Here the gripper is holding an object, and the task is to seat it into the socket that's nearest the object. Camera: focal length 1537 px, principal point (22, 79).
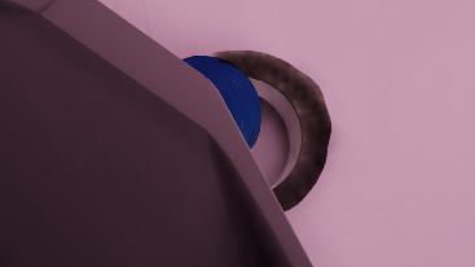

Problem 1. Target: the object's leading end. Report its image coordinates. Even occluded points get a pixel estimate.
(206, 112)
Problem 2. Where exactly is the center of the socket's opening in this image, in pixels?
(241, 136)
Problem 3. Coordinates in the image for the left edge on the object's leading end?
(152, 109)
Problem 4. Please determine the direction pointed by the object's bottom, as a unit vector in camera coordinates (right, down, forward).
[0.46, -0.12, 0.88]
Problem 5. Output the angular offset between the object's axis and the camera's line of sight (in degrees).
22 deg
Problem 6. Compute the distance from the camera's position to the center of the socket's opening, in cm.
11.4 cm
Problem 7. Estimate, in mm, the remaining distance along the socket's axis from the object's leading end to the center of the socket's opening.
Can't tell exactly when looking along the axis: about 0 to 11 mm. A look from the side would help.
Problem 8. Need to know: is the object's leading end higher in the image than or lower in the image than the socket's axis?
Higher
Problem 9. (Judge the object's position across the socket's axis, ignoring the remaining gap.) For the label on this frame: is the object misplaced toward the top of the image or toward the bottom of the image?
Top
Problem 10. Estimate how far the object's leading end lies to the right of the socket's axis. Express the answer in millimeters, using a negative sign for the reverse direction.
-2.7
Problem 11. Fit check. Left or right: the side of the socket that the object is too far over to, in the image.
Left
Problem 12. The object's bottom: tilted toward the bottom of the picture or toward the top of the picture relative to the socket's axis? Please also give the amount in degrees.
Unclear from this view: somewhere between 31 deg up and 2 deg up. A closer look or another angle would help.
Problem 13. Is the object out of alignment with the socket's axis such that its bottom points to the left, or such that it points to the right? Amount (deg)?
Unclear from this view: probably between 17 deg right and 45 deg right. A closer look or another angle would help.
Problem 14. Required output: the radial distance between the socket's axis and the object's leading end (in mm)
3.0 mm
